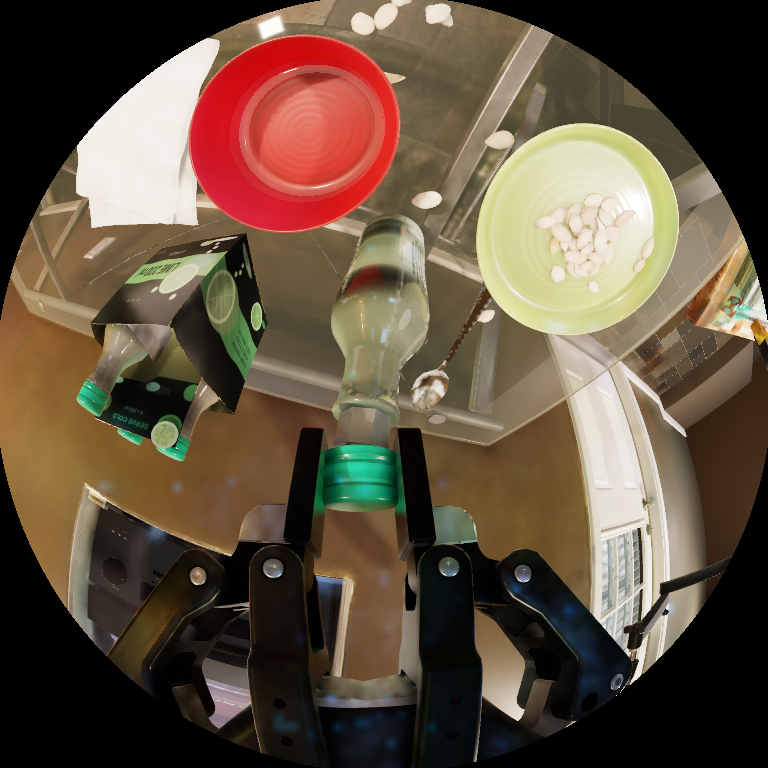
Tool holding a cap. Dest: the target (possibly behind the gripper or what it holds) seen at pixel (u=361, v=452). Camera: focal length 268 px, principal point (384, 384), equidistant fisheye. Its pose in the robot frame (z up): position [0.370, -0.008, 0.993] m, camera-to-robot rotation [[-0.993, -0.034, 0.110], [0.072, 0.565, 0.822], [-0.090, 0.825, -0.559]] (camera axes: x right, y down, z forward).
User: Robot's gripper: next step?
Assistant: Swing the cap's rear end 7 deg to the left, pivoting on its leading end. Move the cap 5 mm away from the viewer. Then guide it straight on.

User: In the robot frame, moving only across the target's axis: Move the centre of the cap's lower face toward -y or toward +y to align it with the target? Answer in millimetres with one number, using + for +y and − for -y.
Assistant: 5

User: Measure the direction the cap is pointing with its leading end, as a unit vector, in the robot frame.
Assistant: [0.13, 0.00, -0.99]

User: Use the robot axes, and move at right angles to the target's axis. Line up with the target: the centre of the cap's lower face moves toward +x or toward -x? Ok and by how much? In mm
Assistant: +x, 1 mm

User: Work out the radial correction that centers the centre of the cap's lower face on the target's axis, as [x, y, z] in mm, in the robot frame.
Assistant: [0.8, 5.2, 0.0]

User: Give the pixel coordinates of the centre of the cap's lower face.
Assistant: (359, 458)

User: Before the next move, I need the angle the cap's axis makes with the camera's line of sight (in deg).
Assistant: 71 deg

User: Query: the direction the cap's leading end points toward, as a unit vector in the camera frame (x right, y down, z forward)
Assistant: [-0.04, -0.82, 0.57]

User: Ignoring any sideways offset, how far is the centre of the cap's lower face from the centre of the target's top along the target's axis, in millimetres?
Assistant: 4 mm

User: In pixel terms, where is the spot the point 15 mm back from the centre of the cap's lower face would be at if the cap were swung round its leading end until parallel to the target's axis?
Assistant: (353, 501)

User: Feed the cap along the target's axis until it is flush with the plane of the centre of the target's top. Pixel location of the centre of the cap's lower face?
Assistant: (361, 447)

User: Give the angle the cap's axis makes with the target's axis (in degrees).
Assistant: 8 deg

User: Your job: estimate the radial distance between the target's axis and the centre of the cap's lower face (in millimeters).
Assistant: 5 mm
